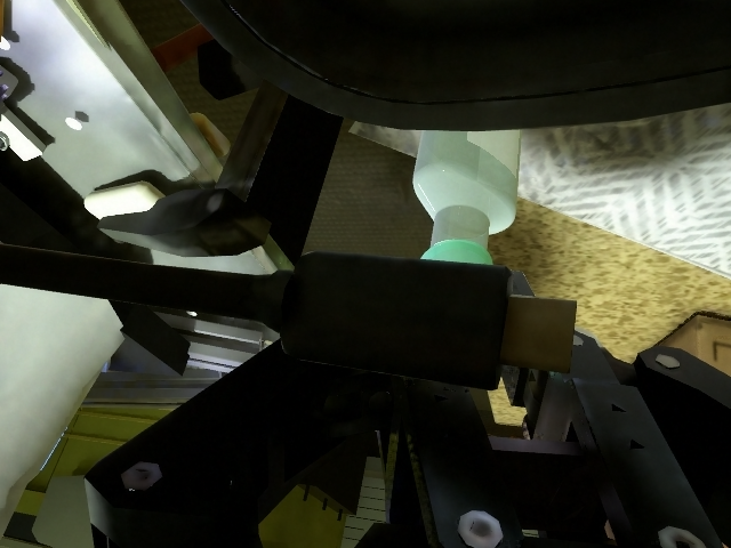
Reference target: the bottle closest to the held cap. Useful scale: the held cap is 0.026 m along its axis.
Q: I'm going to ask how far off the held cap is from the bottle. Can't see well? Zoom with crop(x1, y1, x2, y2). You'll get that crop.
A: crop(410, 190, 540, 320)
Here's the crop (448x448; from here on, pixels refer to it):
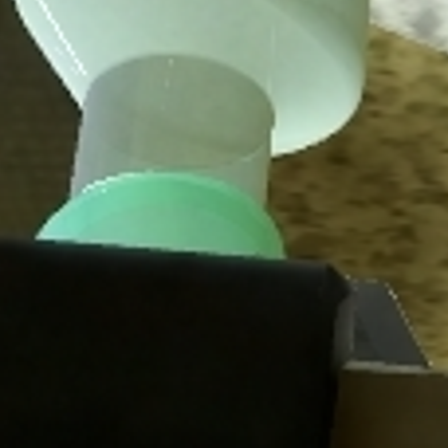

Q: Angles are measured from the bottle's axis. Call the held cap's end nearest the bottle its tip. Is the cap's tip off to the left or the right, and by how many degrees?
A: The left, 10°

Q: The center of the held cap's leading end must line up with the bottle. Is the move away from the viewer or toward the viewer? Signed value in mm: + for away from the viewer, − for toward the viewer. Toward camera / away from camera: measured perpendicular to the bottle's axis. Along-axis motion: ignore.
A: 2

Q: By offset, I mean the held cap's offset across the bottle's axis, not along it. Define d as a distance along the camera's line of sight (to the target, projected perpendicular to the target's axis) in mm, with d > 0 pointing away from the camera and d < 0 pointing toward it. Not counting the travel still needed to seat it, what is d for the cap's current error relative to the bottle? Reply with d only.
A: -2

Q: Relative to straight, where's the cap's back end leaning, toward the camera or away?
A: It's leaning toward the camera.

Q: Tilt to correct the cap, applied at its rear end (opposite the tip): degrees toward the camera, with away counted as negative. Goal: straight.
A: -16°
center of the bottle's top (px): [163, 228]
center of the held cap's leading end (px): [154, 267]
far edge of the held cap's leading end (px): [148, 358]
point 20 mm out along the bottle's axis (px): [137, 423]
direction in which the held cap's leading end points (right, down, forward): [0.03, -0.69, 0.73]
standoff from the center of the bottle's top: 6 mm
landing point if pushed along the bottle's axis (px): [161, 215]
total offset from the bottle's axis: 2 mm
